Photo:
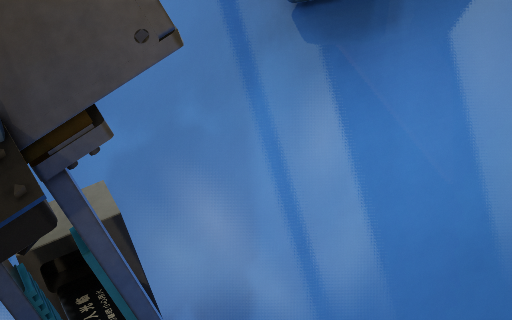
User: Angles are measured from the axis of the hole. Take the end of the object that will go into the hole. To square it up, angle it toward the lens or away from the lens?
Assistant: Away from the lens
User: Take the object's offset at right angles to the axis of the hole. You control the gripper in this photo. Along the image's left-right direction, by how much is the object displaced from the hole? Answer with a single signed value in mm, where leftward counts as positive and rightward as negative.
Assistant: -1.8 mm
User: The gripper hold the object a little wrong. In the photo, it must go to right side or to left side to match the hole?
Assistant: Left side
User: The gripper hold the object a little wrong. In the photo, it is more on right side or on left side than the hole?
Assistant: Right side
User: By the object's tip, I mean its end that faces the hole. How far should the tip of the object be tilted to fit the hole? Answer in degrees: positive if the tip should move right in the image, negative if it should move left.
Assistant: +2°
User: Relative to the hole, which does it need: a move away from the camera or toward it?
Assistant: toward
